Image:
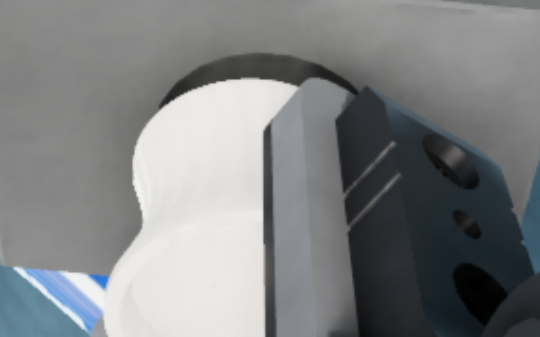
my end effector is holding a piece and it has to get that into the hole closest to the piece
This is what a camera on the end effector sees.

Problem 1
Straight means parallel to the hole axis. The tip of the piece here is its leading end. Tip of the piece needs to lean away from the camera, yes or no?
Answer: Yes

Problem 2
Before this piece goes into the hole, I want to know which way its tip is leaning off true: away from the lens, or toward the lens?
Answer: Toward the lens

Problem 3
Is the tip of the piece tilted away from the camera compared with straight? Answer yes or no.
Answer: no

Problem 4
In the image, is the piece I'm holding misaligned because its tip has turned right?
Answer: No

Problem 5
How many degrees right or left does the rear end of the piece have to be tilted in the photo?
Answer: 9° left.

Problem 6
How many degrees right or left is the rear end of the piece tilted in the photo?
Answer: 9° right.

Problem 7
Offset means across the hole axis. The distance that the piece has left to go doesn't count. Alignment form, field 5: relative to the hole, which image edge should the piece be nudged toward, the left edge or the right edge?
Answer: Right edge

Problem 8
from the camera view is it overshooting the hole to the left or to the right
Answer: to the left
